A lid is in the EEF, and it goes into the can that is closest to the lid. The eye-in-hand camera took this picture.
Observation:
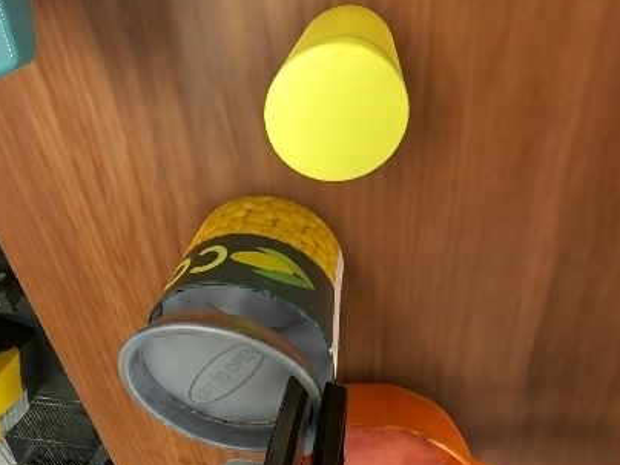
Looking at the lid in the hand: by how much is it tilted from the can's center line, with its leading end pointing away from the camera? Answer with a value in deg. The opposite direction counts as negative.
-6
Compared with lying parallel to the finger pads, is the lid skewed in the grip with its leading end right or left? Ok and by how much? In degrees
left, 4 deg
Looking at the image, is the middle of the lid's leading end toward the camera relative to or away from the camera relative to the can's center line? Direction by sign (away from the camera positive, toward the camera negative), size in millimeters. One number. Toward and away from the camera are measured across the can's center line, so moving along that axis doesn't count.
1.1
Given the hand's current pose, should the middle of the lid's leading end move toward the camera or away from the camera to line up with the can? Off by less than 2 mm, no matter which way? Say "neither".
neither
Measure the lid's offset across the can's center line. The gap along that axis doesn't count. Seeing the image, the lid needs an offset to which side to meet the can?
The right
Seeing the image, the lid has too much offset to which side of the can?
The left
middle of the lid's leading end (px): [224, 371]
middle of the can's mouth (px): [237, 357]
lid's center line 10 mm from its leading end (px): [216, 399]
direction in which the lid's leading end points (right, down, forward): [0.23, -0.62, 0.75]
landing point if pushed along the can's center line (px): [229, 357]
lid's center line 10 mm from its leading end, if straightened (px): [216, 397]
